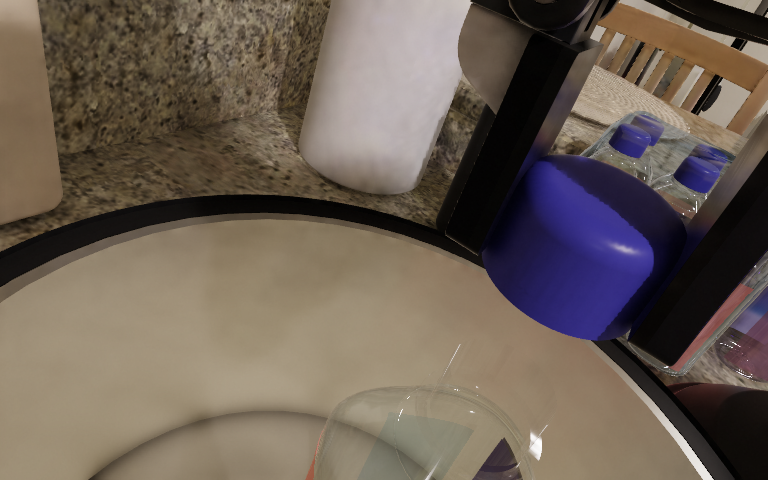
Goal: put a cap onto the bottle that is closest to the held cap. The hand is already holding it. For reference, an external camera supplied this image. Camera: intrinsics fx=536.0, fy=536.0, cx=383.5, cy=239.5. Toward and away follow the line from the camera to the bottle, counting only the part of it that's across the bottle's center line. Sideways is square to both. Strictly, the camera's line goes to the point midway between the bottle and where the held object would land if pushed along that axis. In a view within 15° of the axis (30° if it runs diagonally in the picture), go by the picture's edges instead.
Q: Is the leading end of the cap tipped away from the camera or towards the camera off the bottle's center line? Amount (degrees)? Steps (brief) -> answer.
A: Leading end at [557, 277]
20 mm back along its center line: [611, 194]
If it were straight, that would be at [612, 190]
The difference has a component of 3.2 px towards the camera
At about 1.98 px/mm, that's 3.2 / 1.98 = 1.6 mm
Its rear end leans asin(1.6 / 20) = 5° that way, so its leading end points away from the camera
Answer: Away, 5°
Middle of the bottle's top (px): [503, 381]
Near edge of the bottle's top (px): [481, 415]
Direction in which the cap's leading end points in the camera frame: [-0.26, 0.75, 0.61]
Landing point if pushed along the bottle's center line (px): [494, 378]
